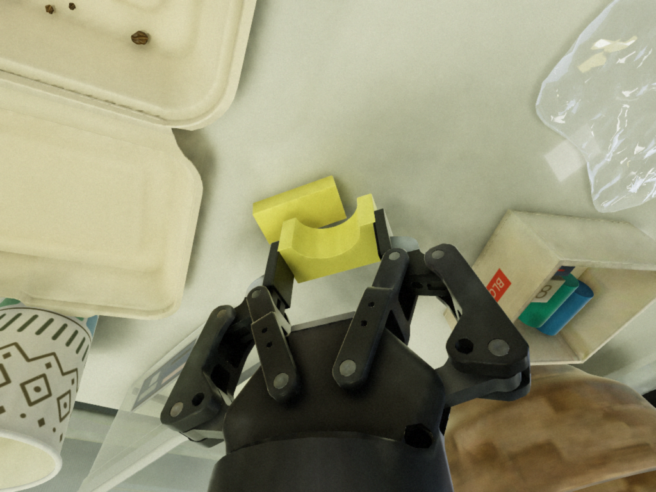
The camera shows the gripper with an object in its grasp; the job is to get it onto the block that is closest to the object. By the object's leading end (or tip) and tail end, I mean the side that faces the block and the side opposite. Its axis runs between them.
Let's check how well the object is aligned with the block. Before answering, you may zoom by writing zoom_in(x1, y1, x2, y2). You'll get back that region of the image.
zoom_in(210, 80, 460, 330)
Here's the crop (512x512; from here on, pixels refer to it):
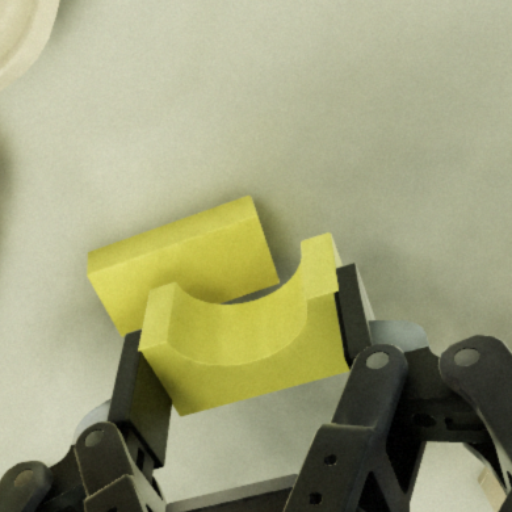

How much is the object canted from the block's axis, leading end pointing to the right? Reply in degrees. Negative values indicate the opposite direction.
9.8

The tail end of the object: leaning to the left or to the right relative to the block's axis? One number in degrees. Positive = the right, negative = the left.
-9.8

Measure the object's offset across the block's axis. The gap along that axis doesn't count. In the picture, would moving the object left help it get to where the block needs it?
Yes

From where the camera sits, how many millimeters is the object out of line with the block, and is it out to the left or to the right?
20 mm, to the right

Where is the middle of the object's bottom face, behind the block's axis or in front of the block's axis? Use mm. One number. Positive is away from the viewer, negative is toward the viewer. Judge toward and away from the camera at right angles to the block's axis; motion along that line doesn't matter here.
-1

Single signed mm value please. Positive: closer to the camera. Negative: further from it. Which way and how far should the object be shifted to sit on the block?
-1

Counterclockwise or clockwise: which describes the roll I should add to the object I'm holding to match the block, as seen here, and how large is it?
Clockwise, 4.6°.

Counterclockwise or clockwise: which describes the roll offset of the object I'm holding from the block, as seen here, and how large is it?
Counterclockwise, 4.6°.

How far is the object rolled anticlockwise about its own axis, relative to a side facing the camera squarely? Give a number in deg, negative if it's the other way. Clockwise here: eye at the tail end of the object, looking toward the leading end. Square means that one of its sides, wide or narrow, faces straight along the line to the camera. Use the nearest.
21.2
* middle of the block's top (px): (186, 279)
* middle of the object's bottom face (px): (253, 297)
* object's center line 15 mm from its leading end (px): (253, 327)
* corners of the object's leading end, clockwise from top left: (149, 289), (330, 230), (357, 304), (187, 354)
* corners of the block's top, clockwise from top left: (85, 275), (258, 214), (281, 284), (121, 339)
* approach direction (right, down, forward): [-0.16, -0.63, 0.76]
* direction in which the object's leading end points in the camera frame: [0.02, -0.64, 0.77]
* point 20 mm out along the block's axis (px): (192, 315)
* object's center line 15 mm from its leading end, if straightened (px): (262, 326)
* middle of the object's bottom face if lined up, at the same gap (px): (192, 313)
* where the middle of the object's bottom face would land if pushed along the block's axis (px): (244, 264)
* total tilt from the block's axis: 9.9°
